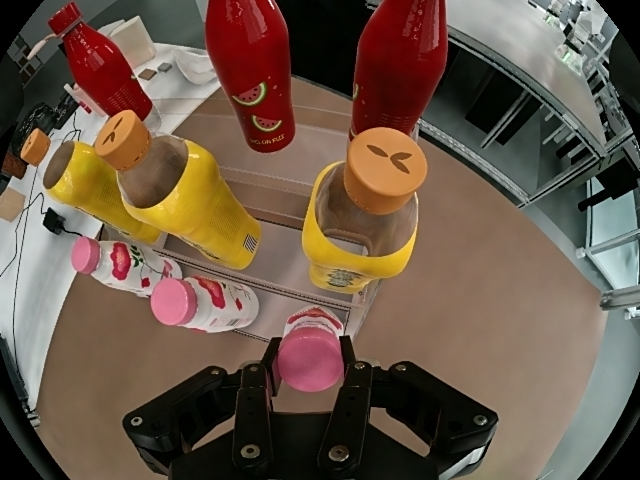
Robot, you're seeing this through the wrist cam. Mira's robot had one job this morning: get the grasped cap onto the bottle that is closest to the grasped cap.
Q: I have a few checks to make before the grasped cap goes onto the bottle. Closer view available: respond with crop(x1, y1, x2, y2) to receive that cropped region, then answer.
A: crop(250, 290, 360, 400)
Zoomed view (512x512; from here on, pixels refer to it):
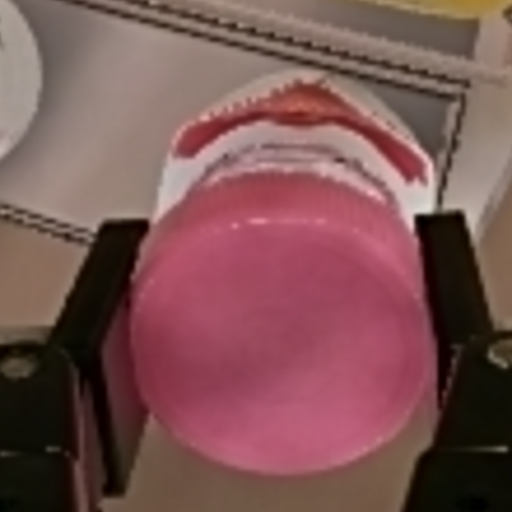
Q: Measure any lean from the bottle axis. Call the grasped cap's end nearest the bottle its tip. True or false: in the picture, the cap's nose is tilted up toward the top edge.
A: True
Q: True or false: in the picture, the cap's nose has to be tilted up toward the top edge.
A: False
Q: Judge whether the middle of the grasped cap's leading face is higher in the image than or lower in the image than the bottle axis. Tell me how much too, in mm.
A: 0.4 mm lower
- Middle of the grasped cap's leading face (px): (282, 311)
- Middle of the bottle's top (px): (285, 275)
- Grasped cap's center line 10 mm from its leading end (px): (278, 346)
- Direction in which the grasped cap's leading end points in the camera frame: [0.01, -0.01, 1.00]
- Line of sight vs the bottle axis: 9.8°
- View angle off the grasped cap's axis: 27.4°
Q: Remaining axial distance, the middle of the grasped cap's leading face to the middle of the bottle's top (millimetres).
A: Can't tell exactly when looking along the axis: probably 17 to 37 mm. A look from the side would help.
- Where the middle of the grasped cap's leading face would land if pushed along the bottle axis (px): (288, 278)
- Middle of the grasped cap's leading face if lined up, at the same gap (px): (279, 307)
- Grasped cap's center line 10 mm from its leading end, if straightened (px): (280, 326)
